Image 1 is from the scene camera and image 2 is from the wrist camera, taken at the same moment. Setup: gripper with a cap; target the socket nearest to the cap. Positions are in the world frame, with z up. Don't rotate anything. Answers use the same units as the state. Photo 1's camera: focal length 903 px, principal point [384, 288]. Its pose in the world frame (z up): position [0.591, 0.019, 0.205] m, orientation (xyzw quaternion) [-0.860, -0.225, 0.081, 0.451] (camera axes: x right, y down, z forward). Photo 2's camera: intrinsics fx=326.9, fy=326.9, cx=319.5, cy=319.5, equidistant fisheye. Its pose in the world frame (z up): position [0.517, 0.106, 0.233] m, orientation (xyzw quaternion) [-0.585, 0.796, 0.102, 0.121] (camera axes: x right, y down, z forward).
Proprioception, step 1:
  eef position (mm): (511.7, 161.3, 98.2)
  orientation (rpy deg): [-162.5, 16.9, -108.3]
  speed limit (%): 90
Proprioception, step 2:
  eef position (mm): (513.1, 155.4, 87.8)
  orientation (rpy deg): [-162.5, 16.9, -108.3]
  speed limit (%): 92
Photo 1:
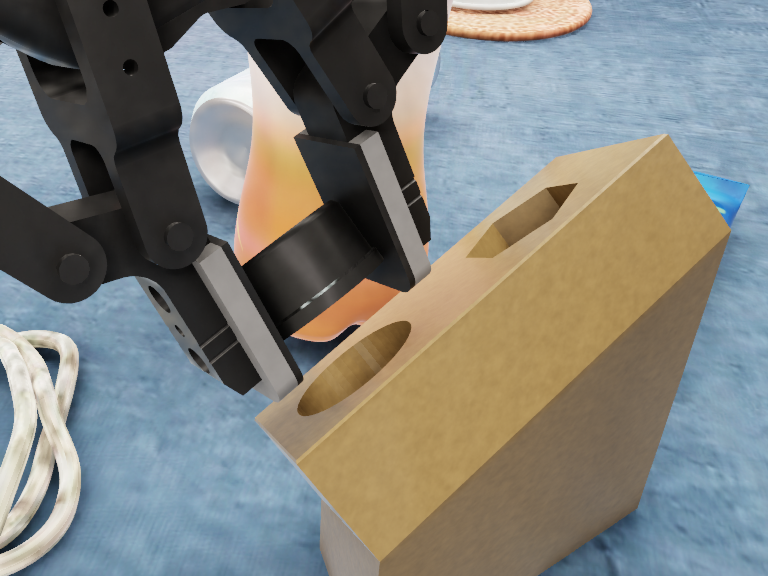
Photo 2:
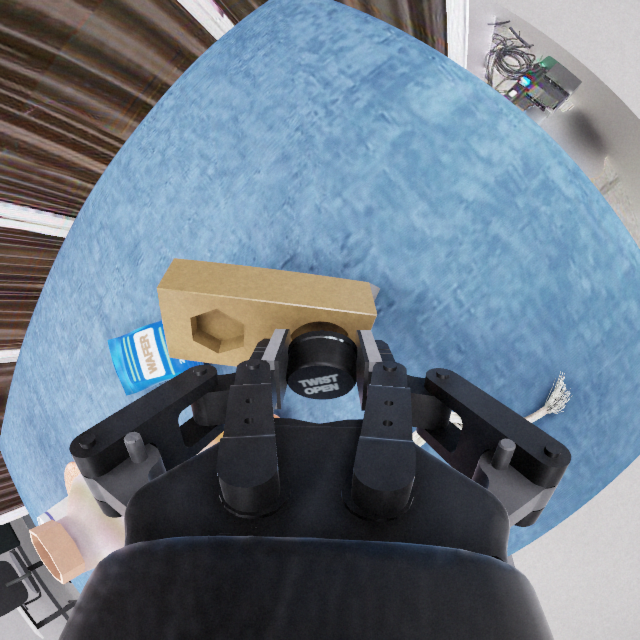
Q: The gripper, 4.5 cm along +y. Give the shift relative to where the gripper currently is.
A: (0.0, 45.0, 0.0)
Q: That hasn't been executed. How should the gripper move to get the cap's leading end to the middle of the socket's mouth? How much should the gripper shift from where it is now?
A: (4.3, 7.8, -21.5)
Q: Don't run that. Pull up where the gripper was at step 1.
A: (511.7, 161.3, 98.2)
